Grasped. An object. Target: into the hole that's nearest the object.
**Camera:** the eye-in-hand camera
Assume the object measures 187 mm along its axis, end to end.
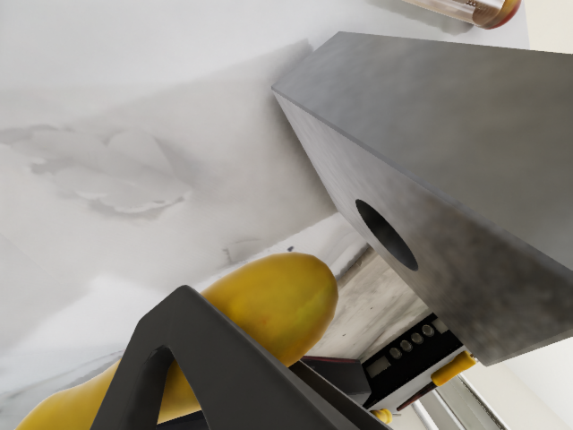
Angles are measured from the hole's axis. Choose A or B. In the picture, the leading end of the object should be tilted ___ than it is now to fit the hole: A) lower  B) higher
B

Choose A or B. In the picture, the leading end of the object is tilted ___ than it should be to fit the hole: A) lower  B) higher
A

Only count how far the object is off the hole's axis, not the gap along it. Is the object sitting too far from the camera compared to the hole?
No

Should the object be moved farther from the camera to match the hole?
Yes
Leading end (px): (332, 272)
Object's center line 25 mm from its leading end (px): (252, 319)
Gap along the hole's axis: 20.6 mm
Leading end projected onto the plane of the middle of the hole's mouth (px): (397, 224)
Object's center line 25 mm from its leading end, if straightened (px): (256, 327)
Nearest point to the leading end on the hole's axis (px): (334, 270)
